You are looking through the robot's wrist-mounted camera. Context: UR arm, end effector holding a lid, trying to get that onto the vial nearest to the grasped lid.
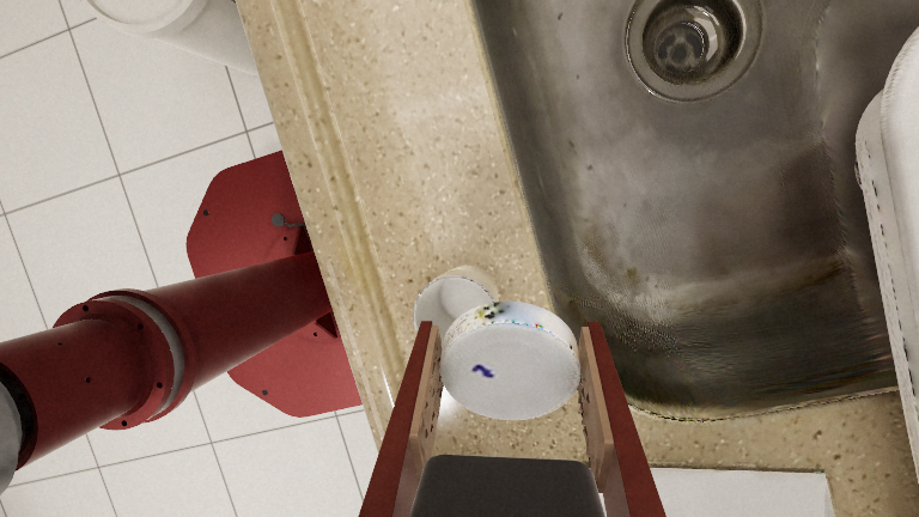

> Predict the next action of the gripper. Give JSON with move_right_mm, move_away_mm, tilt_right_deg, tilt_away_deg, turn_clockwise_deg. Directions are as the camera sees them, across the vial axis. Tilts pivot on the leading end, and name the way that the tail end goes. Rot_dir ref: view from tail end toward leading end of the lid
{"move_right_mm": -23.0, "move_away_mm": 10.3, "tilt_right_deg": -8, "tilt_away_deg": -24, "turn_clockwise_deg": 0}
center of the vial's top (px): [455, 318]
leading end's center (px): [509, 352]
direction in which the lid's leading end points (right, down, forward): [0.09, -0.54, 0.84]
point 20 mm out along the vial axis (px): [448, 330]
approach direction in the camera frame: [0.13, -0.12, 0.98]
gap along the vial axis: 53 mm
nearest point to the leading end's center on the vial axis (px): [432, 359]
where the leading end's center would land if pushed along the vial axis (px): [511, 312]
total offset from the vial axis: 25 mm
